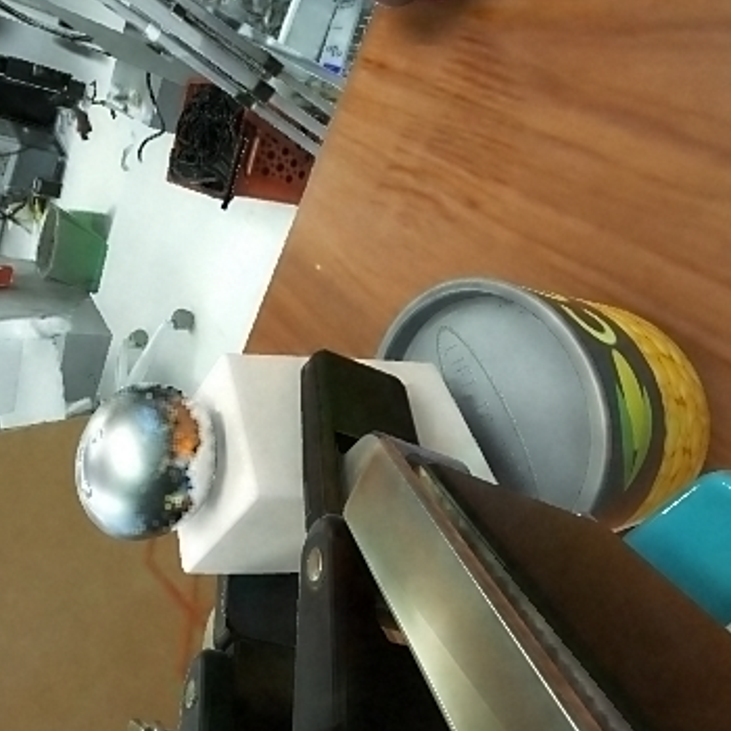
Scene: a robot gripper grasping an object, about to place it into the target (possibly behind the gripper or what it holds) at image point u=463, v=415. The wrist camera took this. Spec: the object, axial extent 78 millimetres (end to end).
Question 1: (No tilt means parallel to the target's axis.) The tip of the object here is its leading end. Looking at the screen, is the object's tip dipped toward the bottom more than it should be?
Yes

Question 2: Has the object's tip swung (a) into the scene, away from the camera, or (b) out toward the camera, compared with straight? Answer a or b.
b

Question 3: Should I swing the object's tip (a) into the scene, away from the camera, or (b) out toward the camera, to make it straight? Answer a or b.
a

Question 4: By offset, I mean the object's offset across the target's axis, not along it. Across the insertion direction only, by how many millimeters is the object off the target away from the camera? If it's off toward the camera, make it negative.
+8 mm

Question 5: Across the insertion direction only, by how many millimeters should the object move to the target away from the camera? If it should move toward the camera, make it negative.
-8 mm

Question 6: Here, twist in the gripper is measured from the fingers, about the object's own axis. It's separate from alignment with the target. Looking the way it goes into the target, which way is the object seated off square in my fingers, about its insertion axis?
Clockwise

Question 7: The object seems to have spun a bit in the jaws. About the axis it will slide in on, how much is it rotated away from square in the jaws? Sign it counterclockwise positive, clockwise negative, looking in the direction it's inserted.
-3°

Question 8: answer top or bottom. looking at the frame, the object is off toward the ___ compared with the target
bottom
